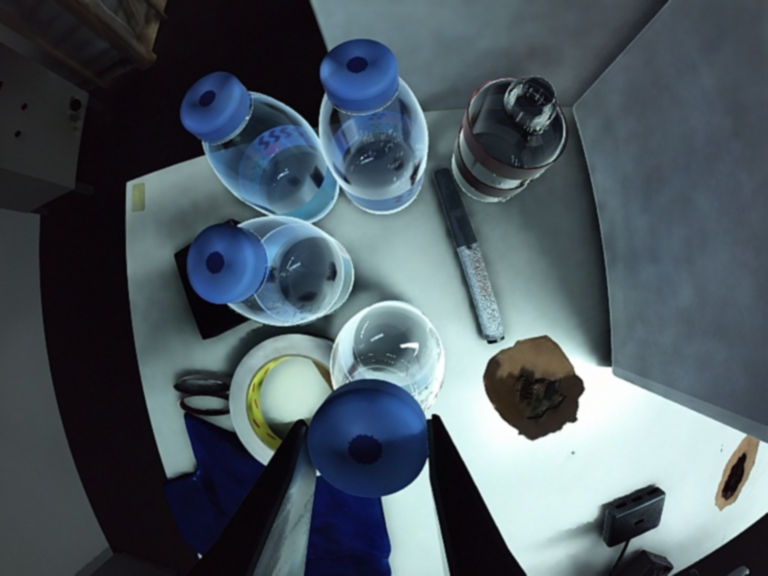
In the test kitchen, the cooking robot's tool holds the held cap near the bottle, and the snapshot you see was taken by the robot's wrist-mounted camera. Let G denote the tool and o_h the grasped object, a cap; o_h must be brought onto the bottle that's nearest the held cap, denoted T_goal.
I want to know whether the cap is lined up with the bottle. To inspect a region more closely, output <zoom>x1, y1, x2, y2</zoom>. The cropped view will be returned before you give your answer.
<zoom>250, 260, 490, 500</zoom>
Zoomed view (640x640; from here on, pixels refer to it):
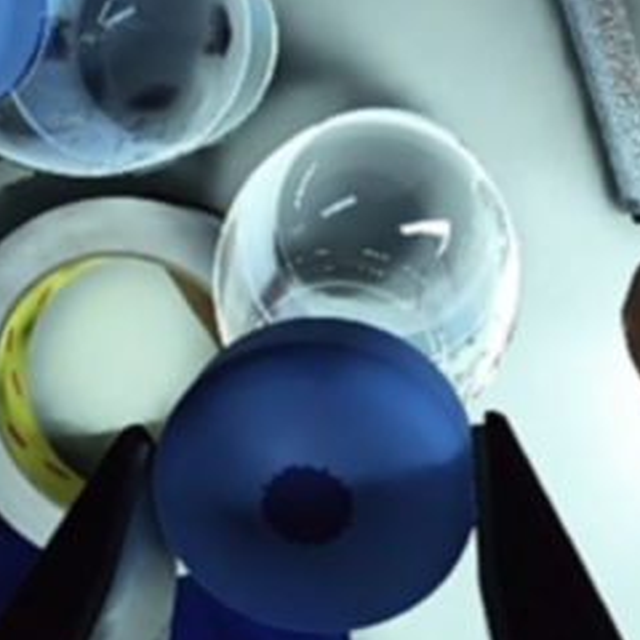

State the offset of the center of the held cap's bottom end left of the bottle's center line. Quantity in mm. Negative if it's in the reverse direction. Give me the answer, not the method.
-0.4

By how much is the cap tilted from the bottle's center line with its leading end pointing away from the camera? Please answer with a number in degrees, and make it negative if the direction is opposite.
0

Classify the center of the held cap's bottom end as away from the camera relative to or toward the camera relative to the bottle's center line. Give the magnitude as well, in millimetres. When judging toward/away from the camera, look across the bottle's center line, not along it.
toward, 1.7 mm

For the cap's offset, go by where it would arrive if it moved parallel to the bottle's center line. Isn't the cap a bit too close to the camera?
Yes

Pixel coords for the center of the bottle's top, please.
[346, 357]

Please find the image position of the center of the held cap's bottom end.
[324, 455]

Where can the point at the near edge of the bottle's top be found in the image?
[371, 253]

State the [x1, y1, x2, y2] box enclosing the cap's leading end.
[179, 314, 474, 580]

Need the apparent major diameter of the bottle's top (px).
219 px

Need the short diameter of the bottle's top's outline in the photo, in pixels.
201 px

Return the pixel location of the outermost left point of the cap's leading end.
[181, 416]

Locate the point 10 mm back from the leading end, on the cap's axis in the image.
[312, 495]

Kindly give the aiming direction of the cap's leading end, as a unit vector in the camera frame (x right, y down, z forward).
[0.08, 0.00, 1.00]

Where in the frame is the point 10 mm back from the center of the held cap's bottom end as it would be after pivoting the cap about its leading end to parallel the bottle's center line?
[314, 495]

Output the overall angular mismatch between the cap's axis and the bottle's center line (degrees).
1°
